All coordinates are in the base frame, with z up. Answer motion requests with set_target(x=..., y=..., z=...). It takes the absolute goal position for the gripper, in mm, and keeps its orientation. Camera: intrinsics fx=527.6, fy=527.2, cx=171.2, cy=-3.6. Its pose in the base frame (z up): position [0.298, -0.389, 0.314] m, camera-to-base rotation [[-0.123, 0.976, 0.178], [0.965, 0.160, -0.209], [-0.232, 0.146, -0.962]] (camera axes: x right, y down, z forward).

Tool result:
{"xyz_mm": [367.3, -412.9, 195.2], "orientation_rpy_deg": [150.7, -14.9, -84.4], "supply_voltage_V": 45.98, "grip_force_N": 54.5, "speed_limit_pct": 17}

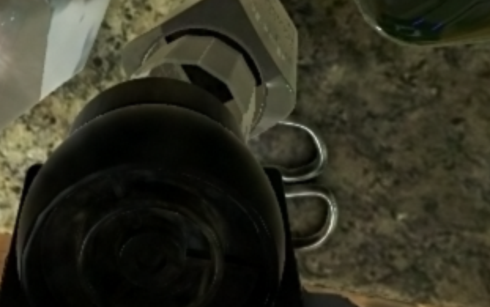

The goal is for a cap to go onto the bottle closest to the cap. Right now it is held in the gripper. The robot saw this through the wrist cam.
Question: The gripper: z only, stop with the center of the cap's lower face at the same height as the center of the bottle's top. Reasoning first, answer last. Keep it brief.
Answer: Now at [367.3, -412.9, 195.2]
Move by [0.0, 0.0, -26.6]
x: 367.3 + 0.0 = 367.3
y: -412.9 + 0.0 = -412.9
z: 195.2 - 26.6 = 168.6
Final answer: set_target(x=367.3, y=-412.9, z=168.6)
